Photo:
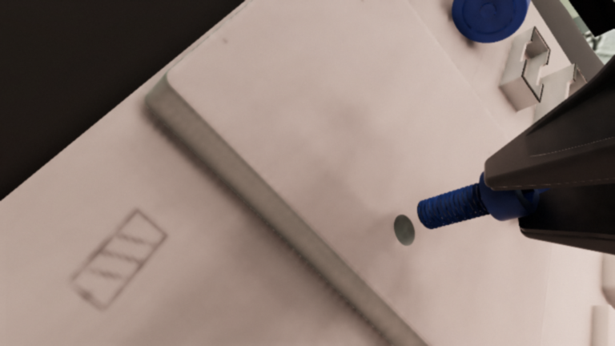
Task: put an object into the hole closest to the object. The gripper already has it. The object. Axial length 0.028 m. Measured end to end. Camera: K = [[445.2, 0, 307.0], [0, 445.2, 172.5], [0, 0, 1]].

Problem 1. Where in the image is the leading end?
[425, 215]
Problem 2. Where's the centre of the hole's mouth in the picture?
[404, 230]
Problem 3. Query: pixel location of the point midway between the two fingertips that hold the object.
[505, 201]
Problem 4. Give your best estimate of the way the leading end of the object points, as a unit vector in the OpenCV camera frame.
[-0.62, 0.30, 0.72]
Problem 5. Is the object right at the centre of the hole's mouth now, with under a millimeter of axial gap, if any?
no
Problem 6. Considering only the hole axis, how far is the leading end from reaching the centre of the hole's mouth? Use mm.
9 mm
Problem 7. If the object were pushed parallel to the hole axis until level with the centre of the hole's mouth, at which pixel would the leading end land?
[401, 221]
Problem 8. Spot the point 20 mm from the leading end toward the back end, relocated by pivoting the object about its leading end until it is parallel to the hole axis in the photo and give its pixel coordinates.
[492, 197]
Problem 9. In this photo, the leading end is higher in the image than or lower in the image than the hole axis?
higher
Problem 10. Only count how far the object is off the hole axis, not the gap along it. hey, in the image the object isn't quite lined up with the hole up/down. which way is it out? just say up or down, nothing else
up
